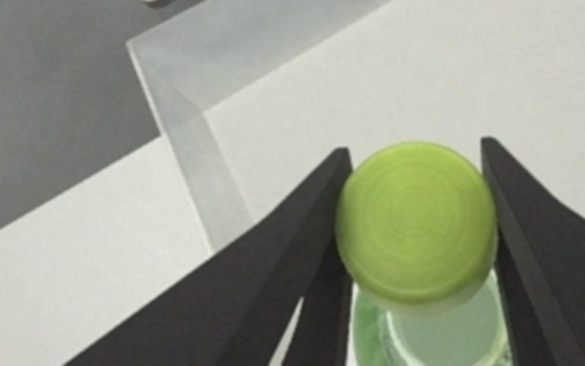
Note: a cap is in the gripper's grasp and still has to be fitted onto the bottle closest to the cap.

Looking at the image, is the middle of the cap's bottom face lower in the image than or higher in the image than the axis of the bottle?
Higher

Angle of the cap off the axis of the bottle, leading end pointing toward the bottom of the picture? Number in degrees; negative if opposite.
+5
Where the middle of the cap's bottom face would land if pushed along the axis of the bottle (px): [428, 259]
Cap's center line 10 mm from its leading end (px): [414, 215]
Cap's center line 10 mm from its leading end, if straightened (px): [414, 220]
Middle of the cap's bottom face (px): [419, 233]
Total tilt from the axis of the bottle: 5°
